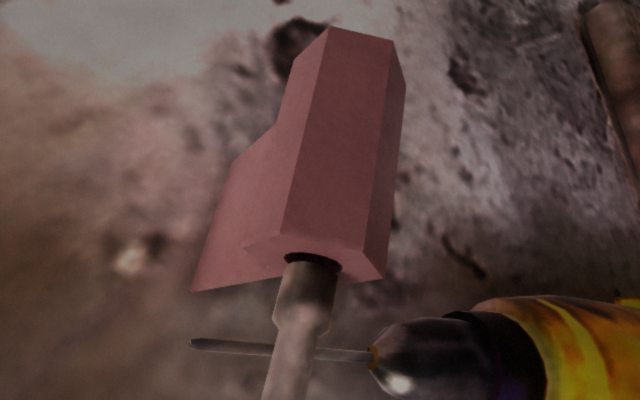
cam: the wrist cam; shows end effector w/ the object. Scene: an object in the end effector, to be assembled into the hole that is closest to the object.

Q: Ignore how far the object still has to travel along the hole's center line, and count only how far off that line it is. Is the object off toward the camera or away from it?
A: away

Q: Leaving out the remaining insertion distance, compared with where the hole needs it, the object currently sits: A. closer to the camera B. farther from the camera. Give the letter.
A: B

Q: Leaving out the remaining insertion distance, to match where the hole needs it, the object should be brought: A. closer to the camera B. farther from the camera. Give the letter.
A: A

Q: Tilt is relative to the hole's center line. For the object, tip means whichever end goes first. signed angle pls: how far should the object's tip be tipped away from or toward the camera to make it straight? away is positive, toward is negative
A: -8.8°

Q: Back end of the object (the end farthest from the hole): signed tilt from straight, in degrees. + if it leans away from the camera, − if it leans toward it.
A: -8.8°
